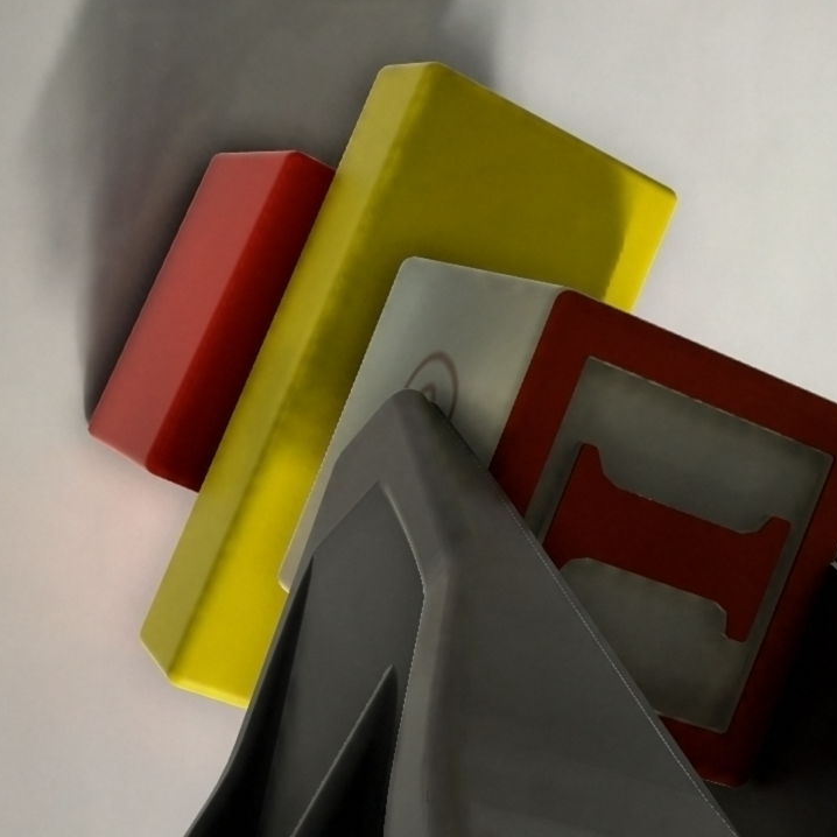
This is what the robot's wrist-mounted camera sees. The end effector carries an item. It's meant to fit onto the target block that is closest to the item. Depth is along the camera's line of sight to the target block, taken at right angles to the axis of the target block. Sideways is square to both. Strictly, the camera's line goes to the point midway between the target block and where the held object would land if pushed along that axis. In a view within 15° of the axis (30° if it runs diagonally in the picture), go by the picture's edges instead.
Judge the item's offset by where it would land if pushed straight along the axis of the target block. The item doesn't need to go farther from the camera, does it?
No, it doesn't.

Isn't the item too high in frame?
No

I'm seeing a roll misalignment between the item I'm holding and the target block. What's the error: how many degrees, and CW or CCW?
2° CCW

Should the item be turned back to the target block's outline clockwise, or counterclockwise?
clockwise

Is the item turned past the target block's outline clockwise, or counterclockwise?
counterclockwise
